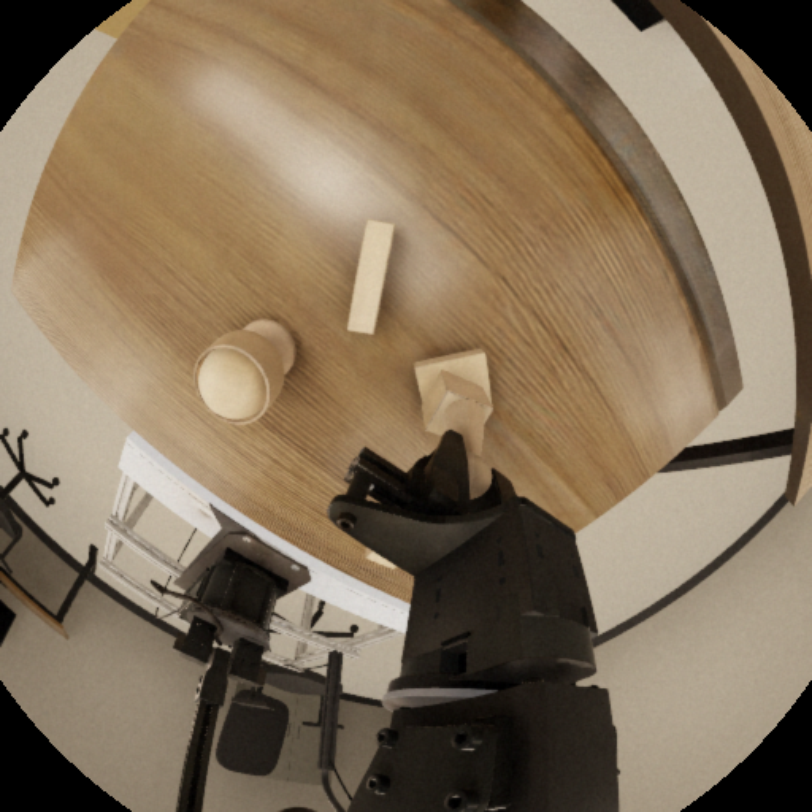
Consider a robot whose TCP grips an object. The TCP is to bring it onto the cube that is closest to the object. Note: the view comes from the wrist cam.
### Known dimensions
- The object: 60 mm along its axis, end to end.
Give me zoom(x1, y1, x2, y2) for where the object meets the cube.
zoom(380, 310, 580, 510)
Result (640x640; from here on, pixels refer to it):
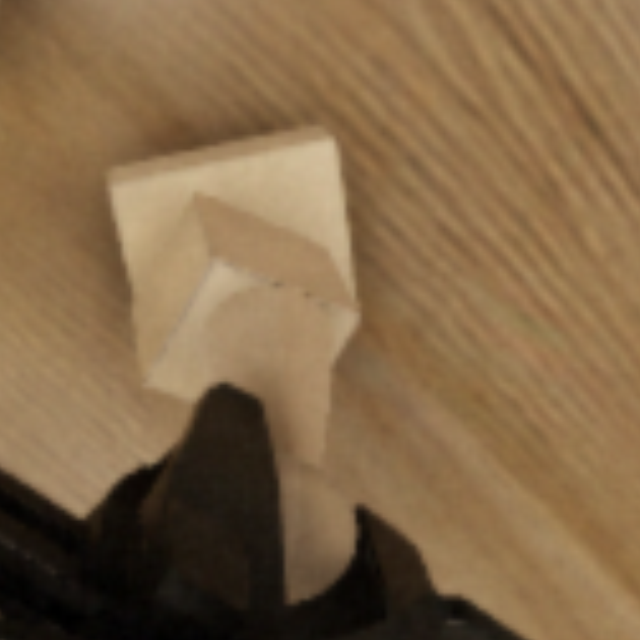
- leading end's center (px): (266, 344)
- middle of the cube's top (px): (252, 352)
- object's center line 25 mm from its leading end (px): (274, 426)
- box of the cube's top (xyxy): [139, 255, 365, 439]
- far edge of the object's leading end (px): (282, 397)
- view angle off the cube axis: 33 deg
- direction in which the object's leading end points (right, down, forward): [0.09, -0.50, 0.86]
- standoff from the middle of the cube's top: 1.7 mm
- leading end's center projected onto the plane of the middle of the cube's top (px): (264, 339)
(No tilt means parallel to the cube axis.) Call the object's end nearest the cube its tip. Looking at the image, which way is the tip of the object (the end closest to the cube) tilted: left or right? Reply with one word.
right
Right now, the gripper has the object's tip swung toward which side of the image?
Right
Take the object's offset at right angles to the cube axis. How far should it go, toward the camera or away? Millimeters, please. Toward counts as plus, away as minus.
-2.0 mm
